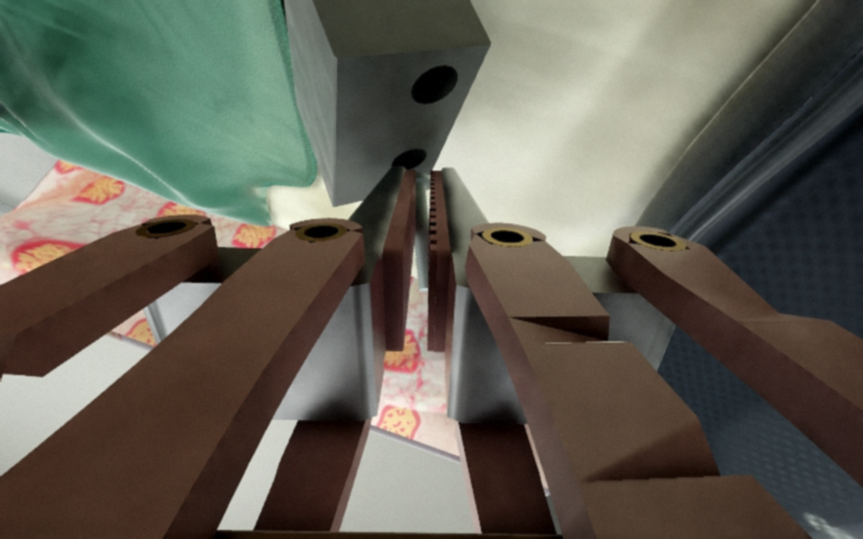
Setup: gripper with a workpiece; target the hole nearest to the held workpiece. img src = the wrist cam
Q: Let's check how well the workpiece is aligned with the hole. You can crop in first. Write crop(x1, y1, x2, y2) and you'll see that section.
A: crop(340, 100, 520, 280)
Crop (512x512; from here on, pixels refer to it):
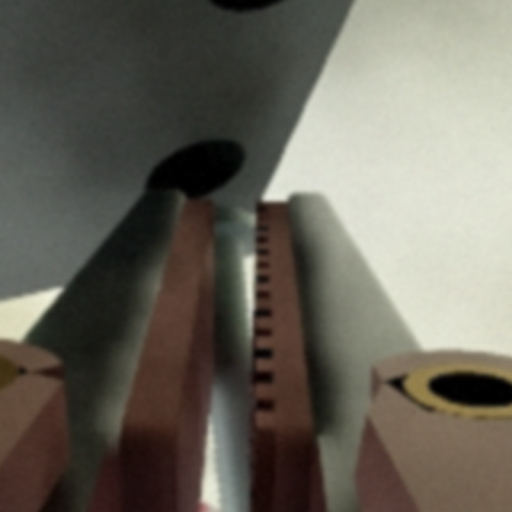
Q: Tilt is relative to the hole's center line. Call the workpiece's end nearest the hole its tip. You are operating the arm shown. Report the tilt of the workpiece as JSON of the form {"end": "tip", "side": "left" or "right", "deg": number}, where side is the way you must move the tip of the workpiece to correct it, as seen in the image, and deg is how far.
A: {"end": "tip", "side": "left", "deg": 15}
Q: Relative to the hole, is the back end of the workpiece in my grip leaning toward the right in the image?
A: No
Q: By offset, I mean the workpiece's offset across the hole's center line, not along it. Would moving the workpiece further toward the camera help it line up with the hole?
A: Yes
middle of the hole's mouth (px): (195, 172)
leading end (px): (212, 217)
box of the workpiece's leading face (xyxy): [169, 195, 256, 236]
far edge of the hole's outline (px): (205, 196)
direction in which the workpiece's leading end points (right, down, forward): [-0.12, -0.97, 0.20]
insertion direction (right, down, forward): [-0.36, -0.91, 0.20]
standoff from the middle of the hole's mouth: 4.6 mm
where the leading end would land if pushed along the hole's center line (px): (198, 182)
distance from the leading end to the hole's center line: 2.4 mm
